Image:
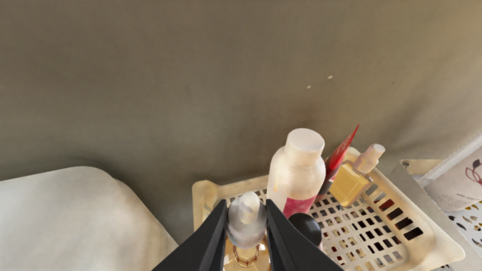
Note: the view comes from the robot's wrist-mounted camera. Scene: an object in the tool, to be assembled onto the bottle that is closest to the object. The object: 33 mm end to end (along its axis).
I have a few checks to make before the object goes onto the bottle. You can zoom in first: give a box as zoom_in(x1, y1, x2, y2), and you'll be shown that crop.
zoom_in(200, 171, 300, 271)
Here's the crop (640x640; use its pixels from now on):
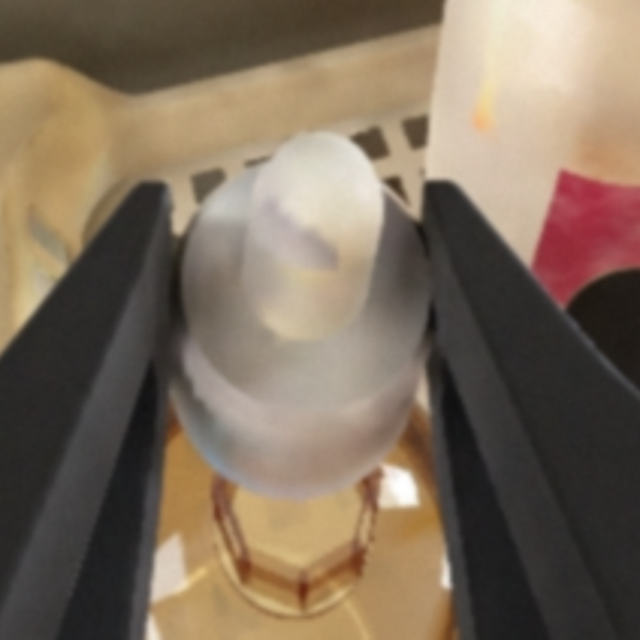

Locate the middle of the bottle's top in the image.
(295, 479)

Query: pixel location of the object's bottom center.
(292, 354)

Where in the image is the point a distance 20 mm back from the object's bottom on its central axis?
(293, 265)

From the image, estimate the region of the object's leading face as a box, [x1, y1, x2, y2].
[167, 232, 417, 500]

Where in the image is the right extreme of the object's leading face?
(418, 355)

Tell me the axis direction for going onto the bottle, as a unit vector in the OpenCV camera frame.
[0.02, 0.75, 0.66]

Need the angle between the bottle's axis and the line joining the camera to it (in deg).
15.4

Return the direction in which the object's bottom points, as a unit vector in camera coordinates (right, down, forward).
[0.02, 0.74, 0.67]

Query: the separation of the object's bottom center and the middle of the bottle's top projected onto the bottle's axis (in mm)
32

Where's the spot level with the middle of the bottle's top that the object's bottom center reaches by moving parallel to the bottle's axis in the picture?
(293, 462)

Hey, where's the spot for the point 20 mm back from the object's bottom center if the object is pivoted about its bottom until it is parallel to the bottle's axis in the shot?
(292, 262)

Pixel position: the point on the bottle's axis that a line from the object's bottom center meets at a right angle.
(294, 373)

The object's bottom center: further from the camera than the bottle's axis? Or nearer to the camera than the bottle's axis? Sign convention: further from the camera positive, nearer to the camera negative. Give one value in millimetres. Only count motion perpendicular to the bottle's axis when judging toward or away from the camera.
+2

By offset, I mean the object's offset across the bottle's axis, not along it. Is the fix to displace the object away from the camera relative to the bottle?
No

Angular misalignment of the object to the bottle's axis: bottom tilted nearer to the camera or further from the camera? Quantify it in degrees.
0.6° further

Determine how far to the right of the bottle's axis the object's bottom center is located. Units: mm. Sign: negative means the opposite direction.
0
